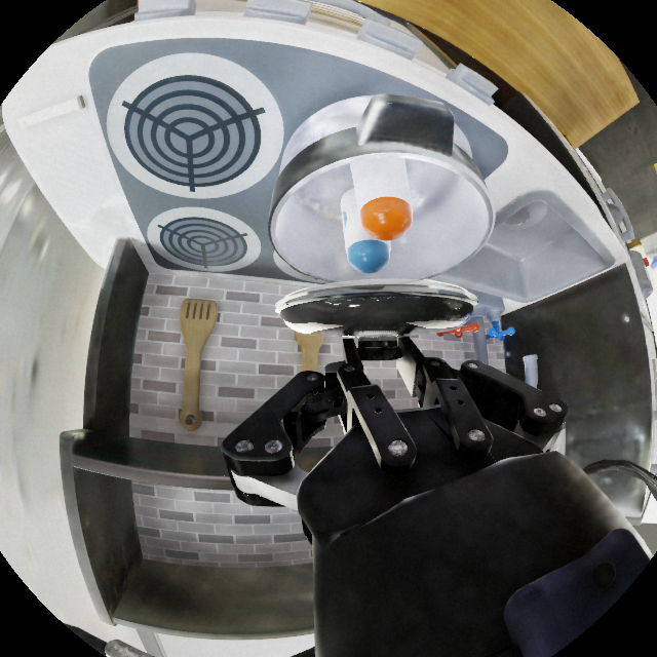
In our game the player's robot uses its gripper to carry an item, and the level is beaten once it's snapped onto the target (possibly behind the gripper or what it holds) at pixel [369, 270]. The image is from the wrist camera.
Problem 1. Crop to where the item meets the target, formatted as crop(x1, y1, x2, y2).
crop(250, 180, 500, 430)
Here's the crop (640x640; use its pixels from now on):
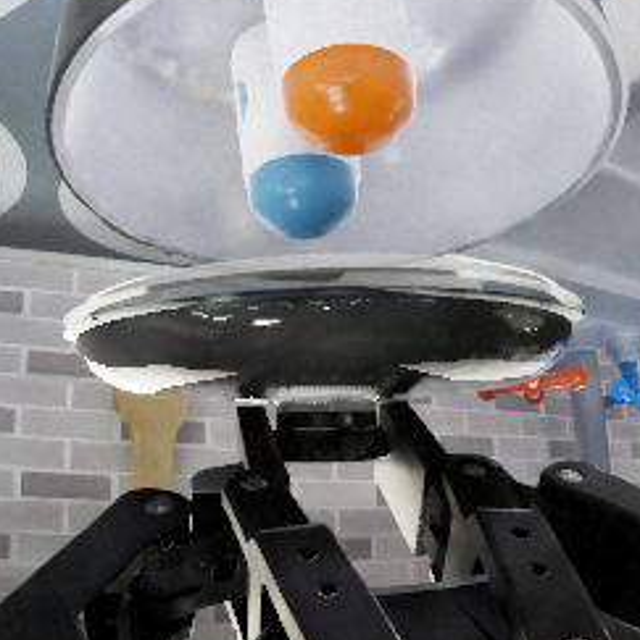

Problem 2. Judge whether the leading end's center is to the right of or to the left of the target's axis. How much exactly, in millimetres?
3 mm right

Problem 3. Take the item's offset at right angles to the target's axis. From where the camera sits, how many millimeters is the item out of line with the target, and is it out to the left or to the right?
3 mm, to the right

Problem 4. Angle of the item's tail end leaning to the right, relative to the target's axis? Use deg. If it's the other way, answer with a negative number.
-1

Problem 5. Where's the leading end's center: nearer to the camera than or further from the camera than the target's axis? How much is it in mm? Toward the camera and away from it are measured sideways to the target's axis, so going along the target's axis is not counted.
2 mm further

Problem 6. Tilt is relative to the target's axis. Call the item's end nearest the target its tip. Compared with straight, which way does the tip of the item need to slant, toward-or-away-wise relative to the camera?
Away from the camera
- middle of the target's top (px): [305, 230]
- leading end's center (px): [323, 312]
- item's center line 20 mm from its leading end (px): [325, 396]
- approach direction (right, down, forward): [0.00, -0.96, 0.27]

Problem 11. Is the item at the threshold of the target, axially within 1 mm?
no
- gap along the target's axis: 21 mm
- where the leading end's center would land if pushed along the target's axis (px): [317, 233]
